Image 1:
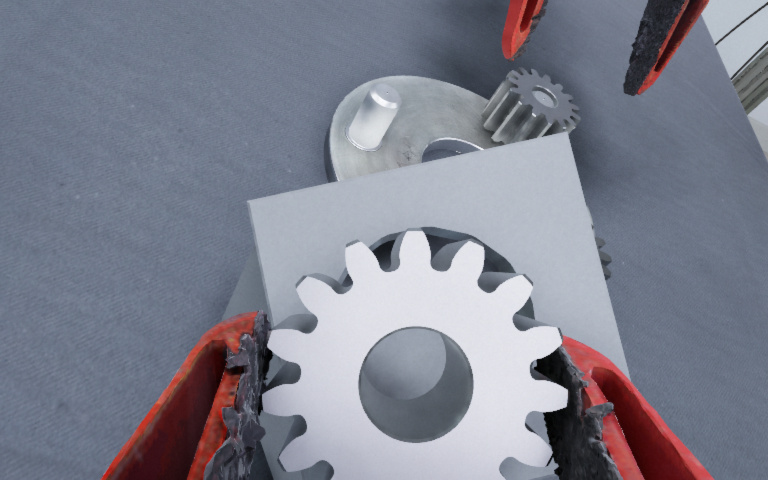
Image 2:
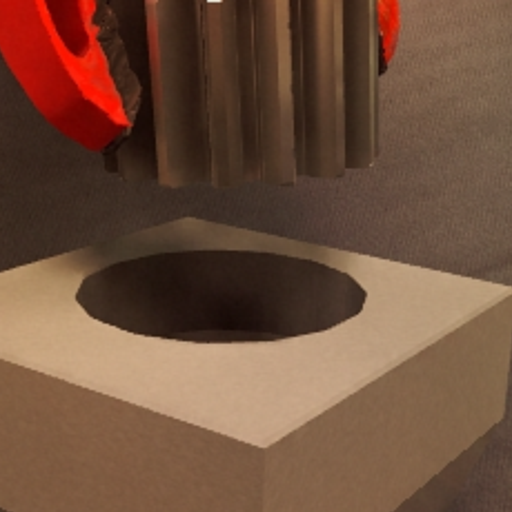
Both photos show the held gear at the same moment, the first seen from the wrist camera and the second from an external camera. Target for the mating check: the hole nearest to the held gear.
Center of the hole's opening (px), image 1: (429, 333)
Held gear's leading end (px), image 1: (403, 356)
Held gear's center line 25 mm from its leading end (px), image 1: (416, 384)
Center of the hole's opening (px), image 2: (223, 290)
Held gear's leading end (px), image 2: (242, 160)
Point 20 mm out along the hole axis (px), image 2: (223, 164)
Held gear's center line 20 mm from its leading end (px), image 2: (236, 28)
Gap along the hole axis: 19 mm
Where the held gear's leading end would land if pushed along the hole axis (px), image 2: (241, 278)
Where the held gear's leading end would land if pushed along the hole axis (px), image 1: (400, 347)

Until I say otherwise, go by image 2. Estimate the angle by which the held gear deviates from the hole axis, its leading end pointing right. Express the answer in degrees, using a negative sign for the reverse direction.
4

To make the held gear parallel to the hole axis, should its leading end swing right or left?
Left

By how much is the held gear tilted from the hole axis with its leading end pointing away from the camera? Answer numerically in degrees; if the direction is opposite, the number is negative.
-1

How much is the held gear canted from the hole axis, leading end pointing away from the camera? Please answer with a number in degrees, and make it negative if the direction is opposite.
-1

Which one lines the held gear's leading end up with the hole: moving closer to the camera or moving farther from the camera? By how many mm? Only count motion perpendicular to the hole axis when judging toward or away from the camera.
Closer, 6 mm

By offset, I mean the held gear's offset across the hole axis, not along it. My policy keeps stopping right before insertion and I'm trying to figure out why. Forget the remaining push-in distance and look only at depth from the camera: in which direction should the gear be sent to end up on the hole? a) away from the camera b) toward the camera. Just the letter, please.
b

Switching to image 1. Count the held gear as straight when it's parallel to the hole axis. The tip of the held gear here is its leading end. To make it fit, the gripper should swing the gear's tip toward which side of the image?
Right

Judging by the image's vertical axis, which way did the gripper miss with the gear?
Down

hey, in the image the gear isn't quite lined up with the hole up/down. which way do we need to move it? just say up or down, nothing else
up
